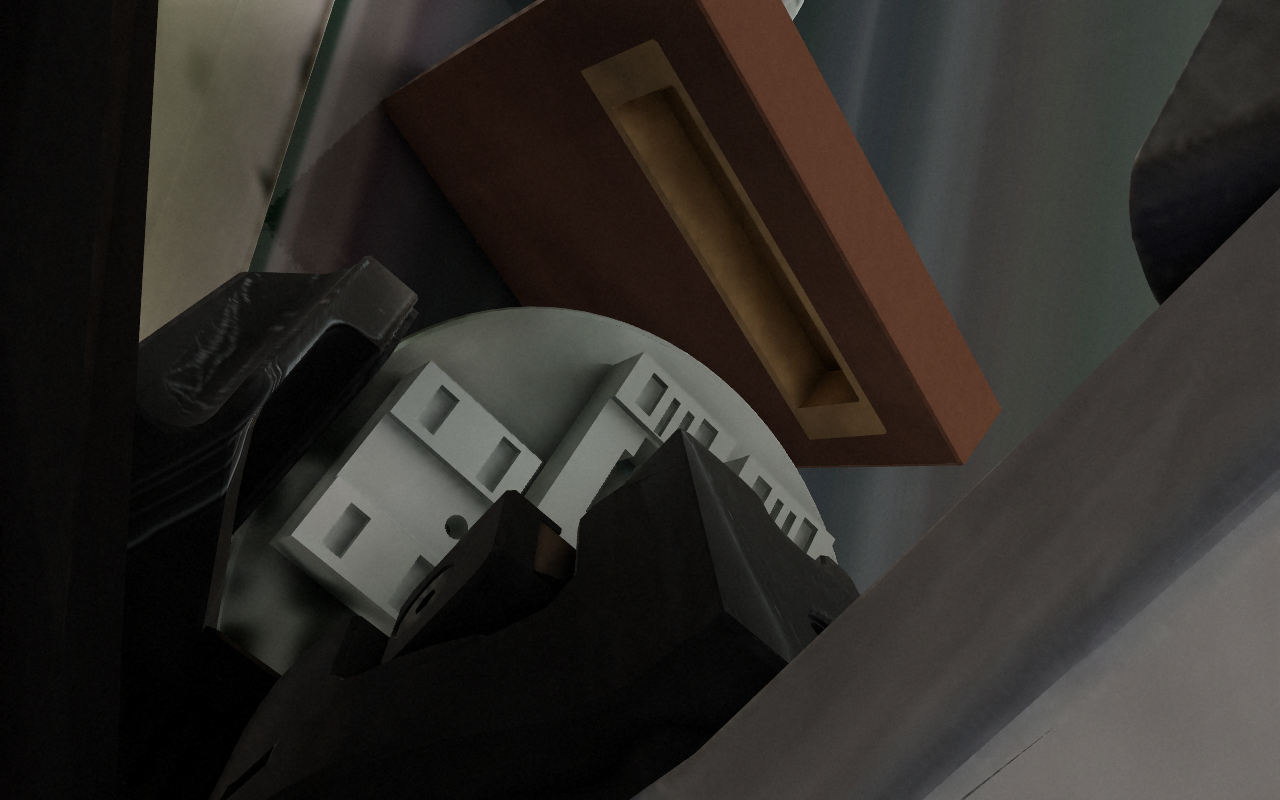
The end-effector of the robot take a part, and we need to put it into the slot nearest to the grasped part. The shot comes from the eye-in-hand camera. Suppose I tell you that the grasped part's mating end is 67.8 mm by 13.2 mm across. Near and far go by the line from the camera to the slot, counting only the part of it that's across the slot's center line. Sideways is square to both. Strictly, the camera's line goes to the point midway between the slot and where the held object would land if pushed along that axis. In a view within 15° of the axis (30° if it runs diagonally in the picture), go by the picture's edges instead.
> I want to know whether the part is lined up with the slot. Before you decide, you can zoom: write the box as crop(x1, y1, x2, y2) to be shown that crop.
crop(460, 0, 1130, 670)
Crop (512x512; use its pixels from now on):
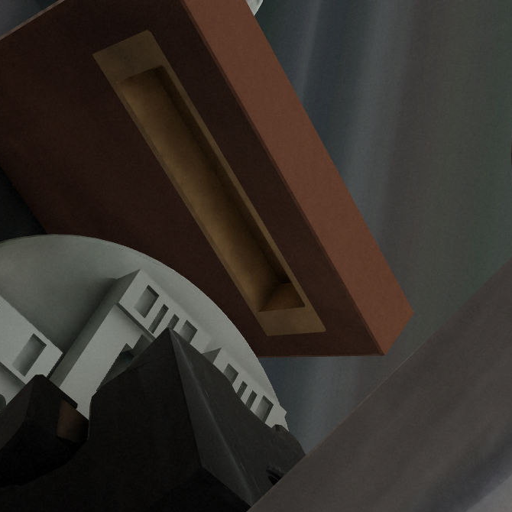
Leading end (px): (198, 309)
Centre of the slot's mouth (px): (213, 198)
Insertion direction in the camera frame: [0.59, -0.63, 0.50]
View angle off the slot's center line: 51°
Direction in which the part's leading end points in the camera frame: [0.46, -0.72, 0.52]
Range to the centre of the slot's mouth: 22.0 cm
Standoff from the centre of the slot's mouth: 3.2 cm
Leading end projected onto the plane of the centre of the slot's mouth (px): (271, 226)
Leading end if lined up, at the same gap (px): (138, 276)
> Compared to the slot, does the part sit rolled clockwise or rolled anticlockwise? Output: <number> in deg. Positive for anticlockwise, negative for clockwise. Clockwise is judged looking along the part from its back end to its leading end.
8
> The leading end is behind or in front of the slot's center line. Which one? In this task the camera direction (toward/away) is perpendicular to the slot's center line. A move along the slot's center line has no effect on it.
In front
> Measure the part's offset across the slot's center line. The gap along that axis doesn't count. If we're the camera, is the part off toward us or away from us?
toward us
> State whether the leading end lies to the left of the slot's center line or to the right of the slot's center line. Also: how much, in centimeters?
Right, 1.5 cm
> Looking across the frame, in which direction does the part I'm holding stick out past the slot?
To the right.
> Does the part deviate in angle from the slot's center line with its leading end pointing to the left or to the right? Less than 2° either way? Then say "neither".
Left
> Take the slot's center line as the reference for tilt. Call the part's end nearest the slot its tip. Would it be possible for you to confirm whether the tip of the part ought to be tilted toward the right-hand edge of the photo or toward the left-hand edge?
It ought to be tilted toward the right-hand edge.
